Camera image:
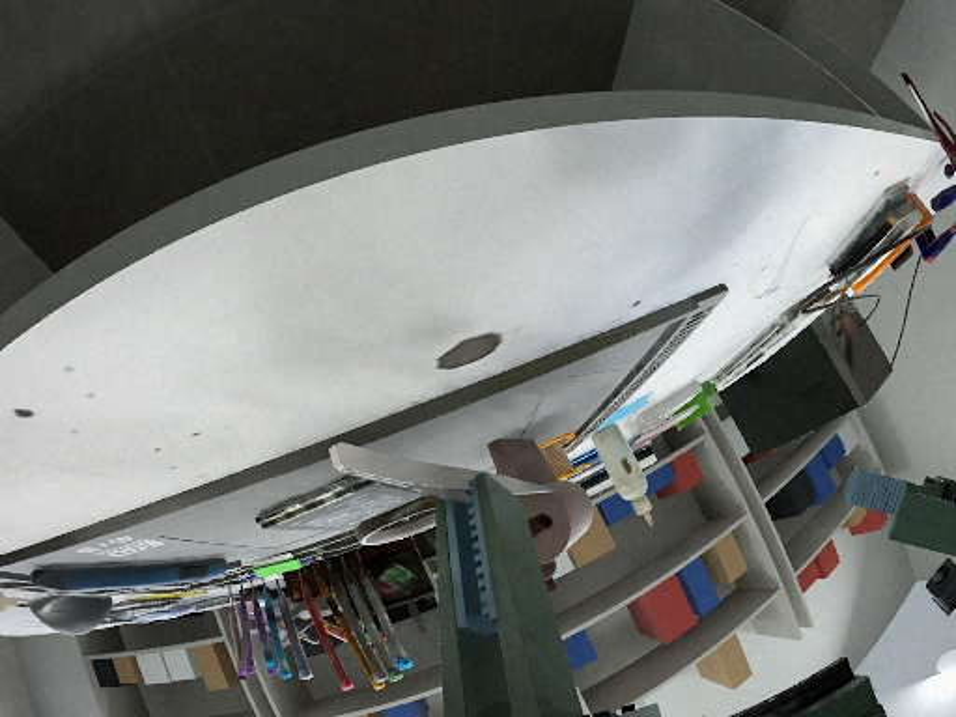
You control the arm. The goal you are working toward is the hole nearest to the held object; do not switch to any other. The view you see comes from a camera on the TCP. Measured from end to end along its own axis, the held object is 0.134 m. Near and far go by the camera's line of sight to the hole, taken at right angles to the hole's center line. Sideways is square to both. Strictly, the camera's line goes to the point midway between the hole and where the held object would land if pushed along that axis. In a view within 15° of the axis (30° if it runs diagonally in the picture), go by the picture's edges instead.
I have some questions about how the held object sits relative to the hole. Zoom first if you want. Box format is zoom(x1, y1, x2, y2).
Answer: zoom(440, 400, 630, 590)
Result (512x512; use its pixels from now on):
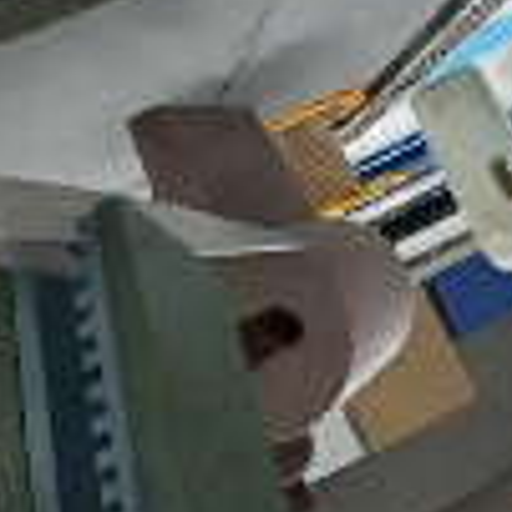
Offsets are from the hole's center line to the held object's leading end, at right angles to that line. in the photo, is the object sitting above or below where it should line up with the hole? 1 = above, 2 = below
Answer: 1
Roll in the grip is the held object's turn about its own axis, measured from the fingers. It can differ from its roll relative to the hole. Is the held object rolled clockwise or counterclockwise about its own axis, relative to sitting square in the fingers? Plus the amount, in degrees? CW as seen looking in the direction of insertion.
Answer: counterclockwise, 5°
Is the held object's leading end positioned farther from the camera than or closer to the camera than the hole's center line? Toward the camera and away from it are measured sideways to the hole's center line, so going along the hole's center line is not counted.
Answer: closer
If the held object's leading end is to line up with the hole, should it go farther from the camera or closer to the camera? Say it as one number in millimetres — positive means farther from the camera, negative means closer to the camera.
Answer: +11.2
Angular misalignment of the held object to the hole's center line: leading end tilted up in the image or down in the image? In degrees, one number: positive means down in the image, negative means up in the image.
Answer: +10
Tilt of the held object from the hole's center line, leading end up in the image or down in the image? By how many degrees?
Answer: down, 10°
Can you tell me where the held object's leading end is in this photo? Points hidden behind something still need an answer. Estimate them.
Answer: (267, 270)
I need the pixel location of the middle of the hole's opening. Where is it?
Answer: (250, 344)
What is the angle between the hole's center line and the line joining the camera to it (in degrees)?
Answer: 23°
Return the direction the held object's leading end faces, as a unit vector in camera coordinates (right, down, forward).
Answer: [0.45, 0.36, 0.81]
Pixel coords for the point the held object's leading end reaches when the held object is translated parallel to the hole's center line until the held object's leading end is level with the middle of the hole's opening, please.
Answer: (274, 267)
